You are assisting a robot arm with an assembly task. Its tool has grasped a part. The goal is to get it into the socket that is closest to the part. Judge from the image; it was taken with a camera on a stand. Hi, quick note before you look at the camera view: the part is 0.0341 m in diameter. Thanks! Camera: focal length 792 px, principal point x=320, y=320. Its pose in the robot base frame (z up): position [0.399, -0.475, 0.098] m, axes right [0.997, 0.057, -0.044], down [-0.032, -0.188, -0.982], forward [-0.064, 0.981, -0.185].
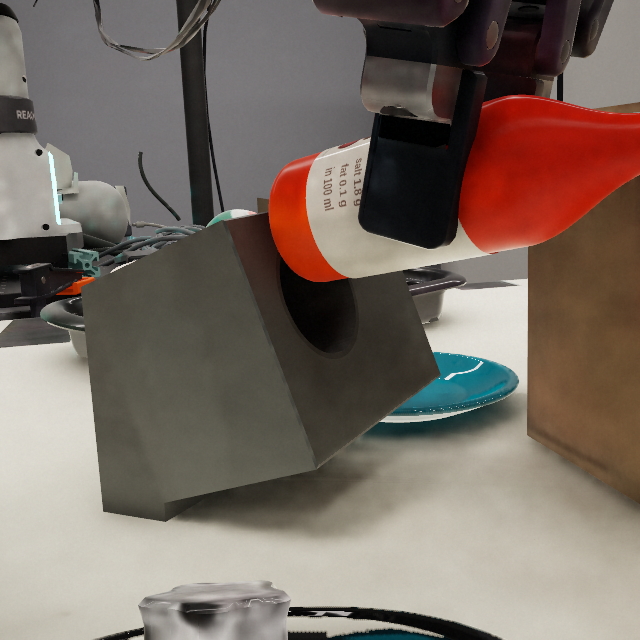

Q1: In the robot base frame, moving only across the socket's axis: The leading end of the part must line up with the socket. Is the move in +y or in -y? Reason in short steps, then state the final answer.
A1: Move down in the image ≈ 19.4 mm, along [0.34, -0.08, -0.94]
Move away from the camera ≈ 3.4 mm, along [0.44, 0.90, 0.08]
y: 19.4 × -0.08 + 3.4 × 0.9 = 1.5 mm
=> +y
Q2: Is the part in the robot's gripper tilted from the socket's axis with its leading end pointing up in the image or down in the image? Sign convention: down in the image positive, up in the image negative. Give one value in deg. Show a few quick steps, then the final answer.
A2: Leading end at x=303, y=223
50 mm back along its center line: x=470, y=183
If it were straight, that would be at x=469, y=151
The difference has a component of 30.9 px down in the image
At about 4.29 px/mm, that's 30.9 / 4.29 = 7.2 mm
Its rear end leans asin(7.2 / 50) = 8° that way, so its leading end points up in the image
=> -8
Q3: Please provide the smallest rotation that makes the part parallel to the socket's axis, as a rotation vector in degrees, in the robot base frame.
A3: [-5, -7, 5]
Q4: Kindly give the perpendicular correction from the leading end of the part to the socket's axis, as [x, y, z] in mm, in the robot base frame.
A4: [8.0, 1.5, -17.9]
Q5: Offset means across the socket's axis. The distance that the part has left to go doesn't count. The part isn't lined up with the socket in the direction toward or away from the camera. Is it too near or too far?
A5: Too near
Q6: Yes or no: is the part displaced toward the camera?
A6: Yes
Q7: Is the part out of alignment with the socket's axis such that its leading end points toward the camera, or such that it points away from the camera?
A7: Away
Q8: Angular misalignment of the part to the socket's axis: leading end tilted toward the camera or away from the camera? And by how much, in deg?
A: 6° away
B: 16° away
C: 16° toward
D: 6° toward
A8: A
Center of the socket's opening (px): x=319, y=293
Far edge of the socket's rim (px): x=348, y=279
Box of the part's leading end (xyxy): [264, 165, 338, 280]
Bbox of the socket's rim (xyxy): [279, 234, 355, 353]
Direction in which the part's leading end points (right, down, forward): [-0.79, 0.11, 0.61]
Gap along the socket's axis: 5.7 mm
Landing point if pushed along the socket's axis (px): x=287, y=230
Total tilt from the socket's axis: 10°
